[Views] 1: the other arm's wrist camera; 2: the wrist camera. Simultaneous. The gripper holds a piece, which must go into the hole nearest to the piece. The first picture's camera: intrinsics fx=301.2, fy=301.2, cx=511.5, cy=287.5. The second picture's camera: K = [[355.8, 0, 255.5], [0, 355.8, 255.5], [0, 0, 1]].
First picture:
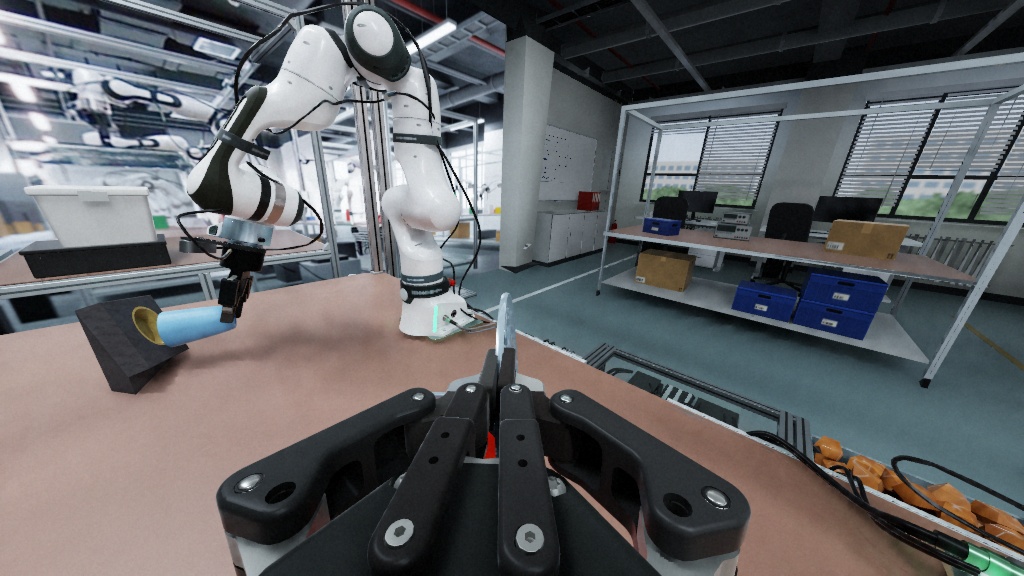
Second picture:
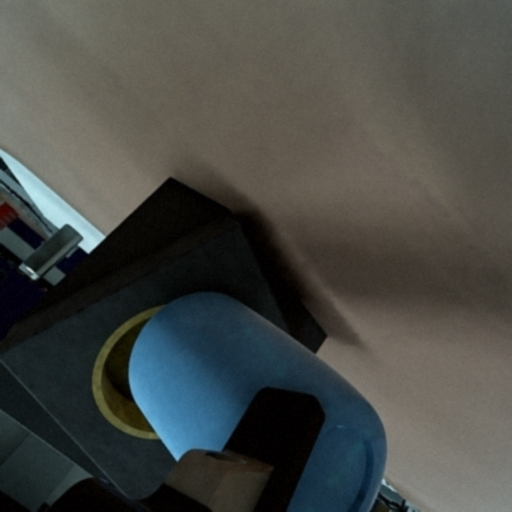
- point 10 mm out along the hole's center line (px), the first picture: [158, 323]
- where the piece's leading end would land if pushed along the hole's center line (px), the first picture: [160, 332]
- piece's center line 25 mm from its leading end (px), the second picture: [218, 376]
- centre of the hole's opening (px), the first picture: [152, 325]
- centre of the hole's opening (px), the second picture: [175, 374]
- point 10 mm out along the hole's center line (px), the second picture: [178, 383]
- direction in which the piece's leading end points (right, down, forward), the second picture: [-0.50, -0.10, 0.86]
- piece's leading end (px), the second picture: [200, 359]
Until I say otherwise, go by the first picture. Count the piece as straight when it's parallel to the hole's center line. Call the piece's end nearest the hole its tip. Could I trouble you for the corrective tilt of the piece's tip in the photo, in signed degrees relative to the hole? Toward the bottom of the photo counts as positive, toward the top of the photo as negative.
+13.5°
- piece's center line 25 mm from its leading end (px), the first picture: [183, 326]
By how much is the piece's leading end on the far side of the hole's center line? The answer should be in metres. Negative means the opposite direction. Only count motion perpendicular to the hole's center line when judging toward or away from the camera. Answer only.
0.0074
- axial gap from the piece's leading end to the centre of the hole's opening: 0.0126 m
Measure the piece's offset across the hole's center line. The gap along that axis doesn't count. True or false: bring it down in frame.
False
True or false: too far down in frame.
True
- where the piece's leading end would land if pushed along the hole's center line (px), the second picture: [196, 348]
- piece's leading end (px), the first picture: [167, 329]
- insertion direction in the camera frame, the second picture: [-0.33, -0.27, 0.90]
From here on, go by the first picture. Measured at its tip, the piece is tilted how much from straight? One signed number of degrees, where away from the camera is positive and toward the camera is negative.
-3.2°
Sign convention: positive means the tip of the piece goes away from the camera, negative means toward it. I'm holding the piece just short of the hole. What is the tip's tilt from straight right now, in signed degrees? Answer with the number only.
-3.2
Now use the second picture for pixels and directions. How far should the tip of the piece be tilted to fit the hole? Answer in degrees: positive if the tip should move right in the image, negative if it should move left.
+12.2°
